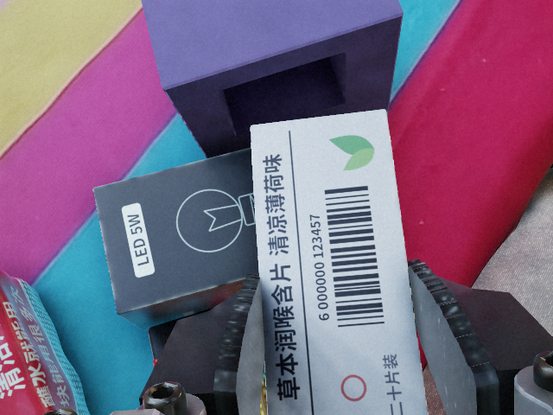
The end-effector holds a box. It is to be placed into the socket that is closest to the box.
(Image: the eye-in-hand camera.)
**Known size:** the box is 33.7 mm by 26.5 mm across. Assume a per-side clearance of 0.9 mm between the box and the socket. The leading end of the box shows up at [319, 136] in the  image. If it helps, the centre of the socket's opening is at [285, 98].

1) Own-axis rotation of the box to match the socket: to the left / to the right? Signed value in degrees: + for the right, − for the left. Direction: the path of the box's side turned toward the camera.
0
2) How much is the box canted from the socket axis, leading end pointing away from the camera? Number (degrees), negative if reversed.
0
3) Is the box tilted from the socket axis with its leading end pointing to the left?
no
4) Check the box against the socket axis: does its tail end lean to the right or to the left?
left
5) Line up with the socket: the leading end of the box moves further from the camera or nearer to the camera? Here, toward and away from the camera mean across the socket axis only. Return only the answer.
further
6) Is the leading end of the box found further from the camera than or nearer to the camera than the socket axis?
nearer
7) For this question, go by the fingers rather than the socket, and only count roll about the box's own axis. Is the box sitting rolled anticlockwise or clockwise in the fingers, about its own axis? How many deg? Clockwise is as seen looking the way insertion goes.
anticlockwise, 2°
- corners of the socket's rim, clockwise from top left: [215, 91], [346, 51], [346, 103], [235, 137]
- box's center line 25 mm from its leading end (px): [328, 228]
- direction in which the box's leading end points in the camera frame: [-0.07, -0.95, 0.29]
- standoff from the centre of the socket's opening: 16.5 mm
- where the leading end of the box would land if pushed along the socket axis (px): [302, 84]
